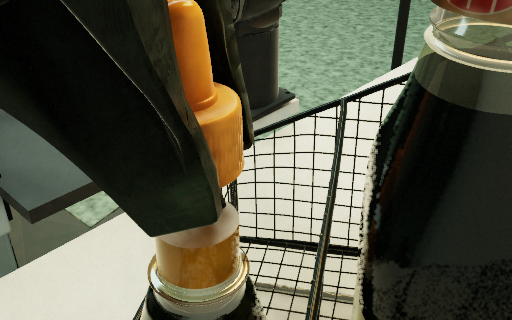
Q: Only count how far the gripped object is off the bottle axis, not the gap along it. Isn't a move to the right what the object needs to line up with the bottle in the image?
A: Yes
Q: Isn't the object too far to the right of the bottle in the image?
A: No
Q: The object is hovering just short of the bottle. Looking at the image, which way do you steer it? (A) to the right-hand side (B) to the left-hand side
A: A
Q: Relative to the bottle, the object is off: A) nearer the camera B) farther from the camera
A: B
